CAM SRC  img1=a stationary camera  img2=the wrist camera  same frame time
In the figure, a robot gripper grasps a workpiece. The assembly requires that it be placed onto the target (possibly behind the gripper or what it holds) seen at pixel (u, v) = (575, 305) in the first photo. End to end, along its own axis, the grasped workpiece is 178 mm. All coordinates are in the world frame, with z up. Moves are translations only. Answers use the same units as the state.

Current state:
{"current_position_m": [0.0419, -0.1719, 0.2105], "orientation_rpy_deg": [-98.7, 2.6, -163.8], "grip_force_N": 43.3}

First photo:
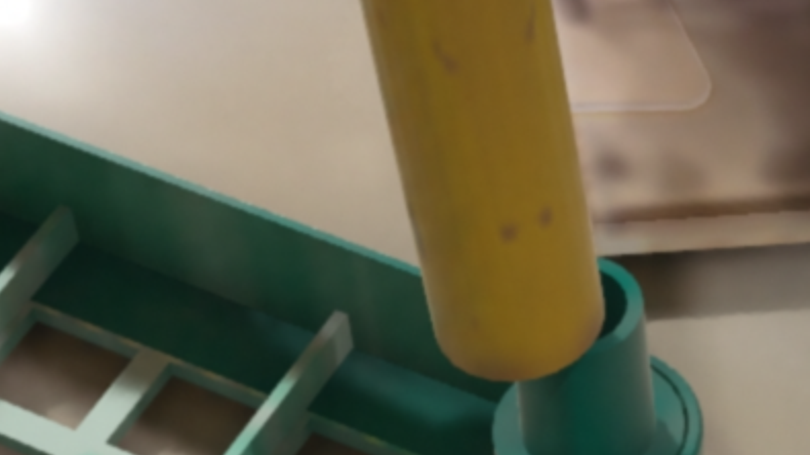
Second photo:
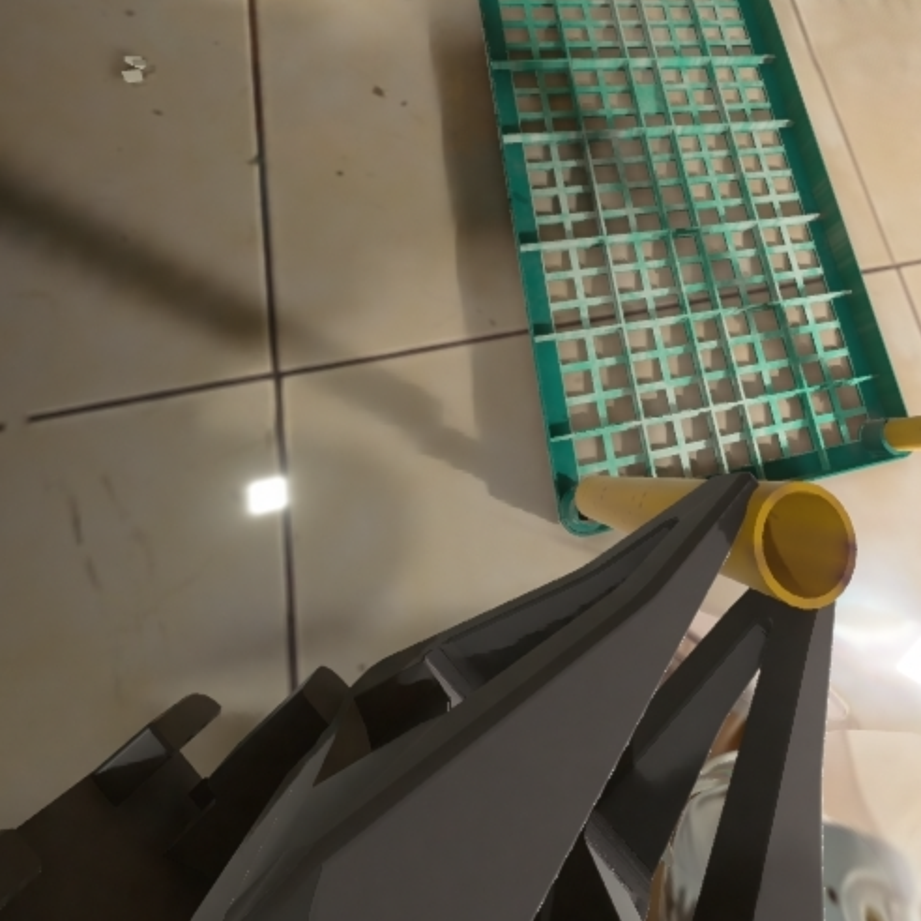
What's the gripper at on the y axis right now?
-0.1719
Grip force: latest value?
43.3 N
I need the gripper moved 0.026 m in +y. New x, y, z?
[0.0419, -0.1459, 0.2105]
